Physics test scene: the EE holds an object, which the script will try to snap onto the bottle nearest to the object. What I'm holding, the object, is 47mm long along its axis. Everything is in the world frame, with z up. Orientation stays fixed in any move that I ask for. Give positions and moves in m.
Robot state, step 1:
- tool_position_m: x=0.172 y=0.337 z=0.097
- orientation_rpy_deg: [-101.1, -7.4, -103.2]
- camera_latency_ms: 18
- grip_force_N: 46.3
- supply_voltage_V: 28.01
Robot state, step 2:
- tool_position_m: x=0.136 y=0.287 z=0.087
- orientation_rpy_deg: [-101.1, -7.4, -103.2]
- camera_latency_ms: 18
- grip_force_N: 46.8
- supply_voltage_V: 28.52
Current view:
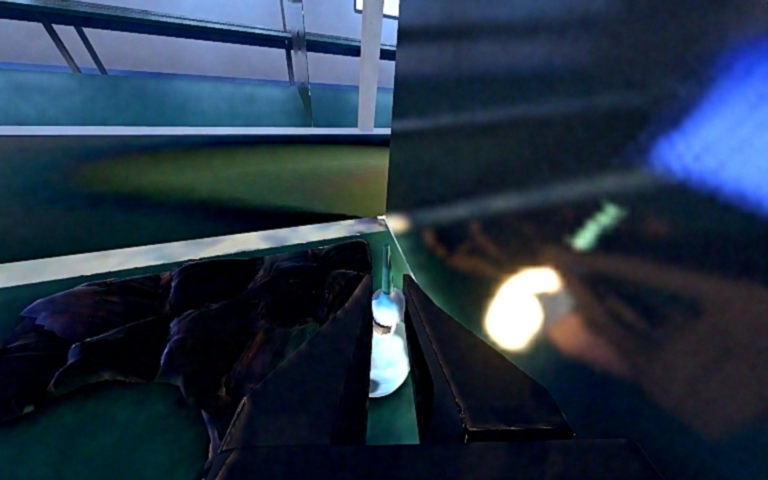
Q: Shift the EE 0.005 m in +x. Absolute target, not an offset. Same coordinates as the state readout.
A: x=0.141 y=0.287 z=0.087
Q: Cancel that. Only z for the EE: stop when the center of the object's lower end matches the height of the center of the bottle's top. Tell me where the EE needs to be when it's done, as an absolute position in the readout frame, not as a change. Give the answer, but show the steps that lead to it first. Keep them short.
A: Now at x=0.136 y=0.287 z=0.087
Move by x=0.000 y=0.000 z=-0.006
x: 0.136 + 0.000 = 0.136
y: 0.287 + 0.000 = 0.287
z: 0.087 - 0.006 = 0.081
Answer: x=0.136 y=0.287 z=0.081
